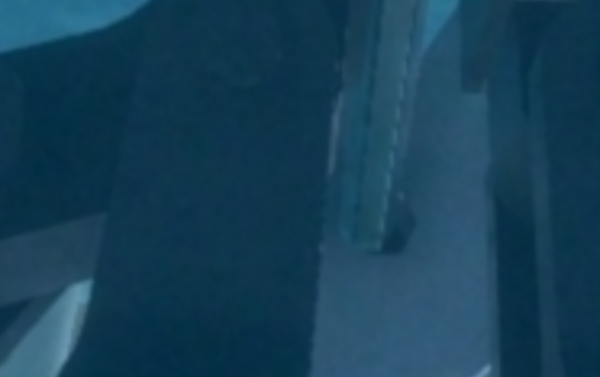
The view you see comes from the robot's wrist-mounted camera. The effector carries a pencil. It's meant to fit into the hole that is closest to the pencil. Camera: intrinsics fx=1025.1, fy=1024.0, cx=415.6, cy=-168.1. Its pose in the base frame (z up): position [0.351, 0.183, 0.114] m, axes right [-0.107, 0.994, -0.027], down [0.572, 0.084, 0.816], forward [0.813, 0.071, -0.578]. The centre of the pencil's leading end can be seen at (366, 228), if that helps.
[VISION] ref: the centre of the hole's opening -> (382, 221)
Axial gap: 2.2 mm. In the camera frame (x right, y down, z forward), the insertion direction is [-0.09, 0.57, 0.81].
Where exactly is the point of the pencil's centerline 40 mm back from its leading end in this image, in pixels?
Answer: (386, 69)

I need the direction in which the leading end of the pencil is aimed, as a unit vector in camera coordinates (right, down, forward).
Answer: [-0.10, 0.76, 0.64]

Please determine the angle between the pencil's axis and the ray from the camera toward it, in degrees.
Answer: 29°

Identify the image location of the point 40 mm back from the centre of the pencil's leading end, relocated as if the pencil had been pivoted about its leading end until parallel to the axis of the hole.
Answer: (382, 144)

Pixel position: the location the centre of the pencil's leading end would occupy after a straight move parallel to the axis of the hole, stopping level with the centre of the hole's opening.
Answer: (365, 231)

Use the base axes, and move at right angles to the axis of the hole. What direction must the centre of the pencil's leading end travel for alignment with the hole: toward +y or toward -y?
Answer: +y

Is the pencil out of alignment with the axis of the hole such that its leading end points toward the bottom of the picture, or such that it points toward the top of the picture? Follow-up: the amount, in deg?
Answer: down, 15°

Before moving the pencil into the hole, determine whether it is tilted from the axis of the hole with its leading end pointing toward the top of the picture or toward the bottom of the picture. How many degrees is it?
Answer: down, 15°

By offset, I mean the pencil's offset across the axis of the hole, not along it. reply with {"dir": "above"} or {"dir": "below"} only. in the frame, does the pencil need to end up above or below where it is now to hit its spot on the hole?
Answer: {"dir": "above"}

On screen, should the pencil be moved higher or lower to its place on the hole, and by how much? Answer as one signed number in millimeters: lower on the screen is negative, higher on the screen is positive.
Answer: +2 mm

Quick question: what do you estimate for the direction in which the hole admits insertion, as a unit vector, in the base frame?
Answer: [1.00, 0.02, 0.00]

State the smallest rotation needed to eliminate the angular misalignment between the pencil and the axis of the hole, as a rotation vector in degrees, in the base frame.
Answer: [0, 15, 0]

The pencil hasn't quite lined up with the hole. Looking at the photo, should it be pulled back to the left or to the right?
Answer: It should be pulled back to the right.

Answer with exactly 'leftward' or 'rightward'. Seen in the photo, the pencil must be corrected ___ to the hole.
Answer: rightward

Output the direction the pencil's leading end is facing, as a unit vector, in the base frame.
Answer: [0.97, 0.01, 0.26]
